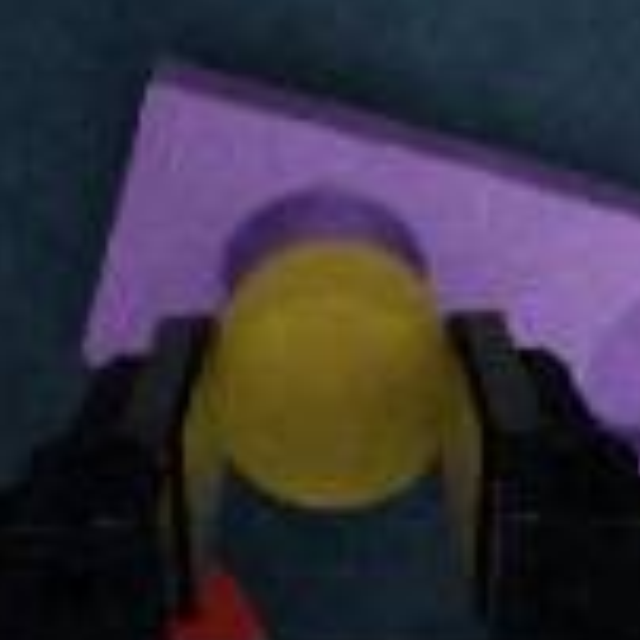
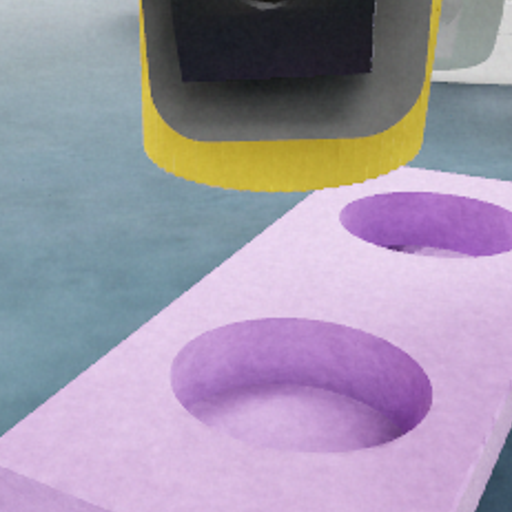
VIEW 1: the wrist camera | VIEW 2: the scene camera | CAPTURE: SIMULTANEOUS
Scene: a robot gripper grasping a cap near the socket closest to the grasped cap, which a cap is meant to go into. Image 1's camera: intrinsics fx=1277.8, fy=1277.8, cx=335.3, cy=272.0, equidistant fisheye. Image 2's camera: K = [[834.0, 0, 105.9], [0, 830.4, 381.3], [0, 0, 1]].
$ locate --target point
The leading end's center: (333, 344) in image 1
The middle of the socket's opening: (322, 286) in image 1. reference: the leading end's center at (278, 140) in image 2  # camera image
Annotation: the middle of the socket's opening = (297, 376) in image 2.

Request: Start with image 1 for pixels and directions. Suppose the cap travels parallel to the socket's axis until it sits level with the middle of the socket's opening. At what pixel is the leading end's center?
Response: (323, 258)
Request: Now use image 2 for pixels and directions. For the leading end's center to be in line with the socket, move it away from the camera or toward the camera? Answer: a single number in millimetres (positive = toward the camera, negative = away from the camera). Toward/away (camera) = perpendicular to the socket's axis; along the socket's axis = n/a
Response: 0.5
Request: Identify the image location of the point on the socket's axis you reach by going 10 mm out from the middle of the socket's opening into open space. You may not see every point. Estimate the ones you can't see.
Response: (305, 306)
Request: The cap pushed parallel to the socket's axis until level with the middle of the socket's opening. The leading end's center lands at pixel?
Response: (260, 371)
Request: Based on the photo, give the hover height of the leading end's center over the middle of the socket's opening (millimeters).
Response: 29.7 mm
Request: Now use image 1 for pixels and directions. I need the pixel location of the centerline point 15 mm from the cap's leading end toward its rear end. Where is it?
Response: (332, 396)
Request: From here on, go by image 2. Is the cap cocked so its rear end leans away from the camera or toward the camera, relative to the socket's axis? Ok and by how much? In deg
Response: Toward, 3.8°
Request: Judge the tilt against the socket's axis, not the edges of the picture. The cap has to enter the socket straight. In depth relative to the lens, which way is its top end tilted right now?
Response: Toward the lens
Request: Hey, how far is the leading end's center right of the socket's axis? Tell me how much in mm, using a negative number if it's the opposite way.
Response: -4.7
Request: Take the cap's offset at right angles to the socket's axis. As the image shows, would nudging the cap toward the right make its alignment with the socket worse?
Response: No
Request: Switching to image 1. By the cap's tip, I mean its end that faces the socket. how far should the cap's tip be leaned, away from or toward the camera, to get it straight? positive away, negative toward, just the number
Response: -1.7°
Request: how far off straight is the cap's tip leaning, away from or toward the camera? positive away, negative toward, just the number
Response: +1.7°
